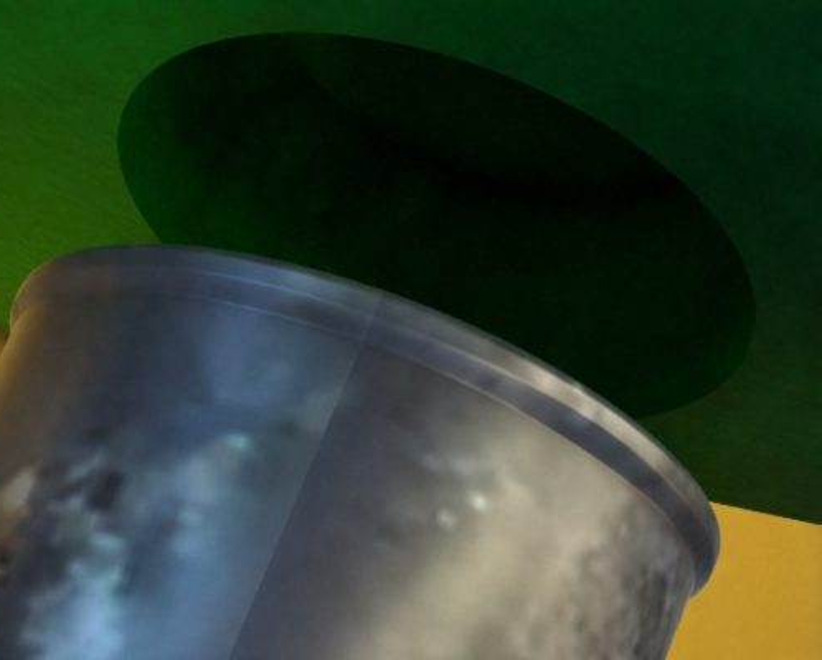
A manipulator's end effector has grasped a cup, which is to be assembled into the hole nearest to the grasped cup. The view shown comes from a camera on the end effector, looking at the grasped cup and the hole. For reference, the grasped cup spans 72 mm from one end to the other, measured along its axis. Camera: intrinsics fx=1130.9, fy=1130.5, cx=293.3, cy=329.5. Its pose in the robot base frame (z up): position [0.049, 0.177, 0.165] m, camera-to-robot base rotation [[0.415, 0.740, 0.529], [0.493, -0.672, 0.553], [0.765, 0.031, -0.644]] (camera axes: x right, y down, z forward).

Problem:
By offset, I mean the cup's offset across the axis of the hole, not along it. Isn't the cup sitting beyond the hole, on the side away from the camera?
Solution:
No
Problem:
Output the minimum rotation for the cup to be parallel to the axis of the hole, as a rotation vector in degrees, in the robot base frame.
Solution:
[1, 0, -1]
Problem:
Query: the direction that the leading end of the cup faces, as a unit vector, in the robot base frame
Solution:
[-0.25, 0.97, -0.01]
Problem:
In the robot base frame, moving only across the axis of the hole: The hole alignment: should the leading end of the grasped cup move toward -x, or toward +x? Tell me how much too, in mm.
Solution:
3.8 mm +x
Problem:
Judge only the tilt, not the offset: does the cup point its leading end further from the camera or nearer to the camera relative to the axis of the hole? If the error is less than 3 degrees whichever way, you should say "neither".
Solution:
neither
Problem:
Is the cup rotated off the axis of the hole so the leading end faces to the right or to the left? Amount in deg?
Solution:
1 degree left
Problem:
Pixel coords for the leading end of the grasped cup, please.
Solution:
(346, 443)
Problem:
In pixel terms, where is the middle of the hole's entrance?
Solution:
(410, 263)
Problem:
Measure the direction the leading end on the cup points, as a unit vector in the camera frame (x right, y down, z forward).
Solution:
[0.36, -0.84, 0.41]
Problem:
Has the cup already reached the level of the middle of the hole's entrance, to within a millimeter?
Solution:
No
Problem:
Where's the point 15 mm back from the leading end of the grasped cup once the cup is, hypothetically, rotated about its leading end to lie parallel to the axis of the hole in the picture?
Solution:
(284, 591)
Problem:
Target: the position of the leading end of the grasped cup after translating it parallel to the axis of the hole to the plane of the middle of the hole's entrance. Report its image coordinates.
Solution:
(429, 240)
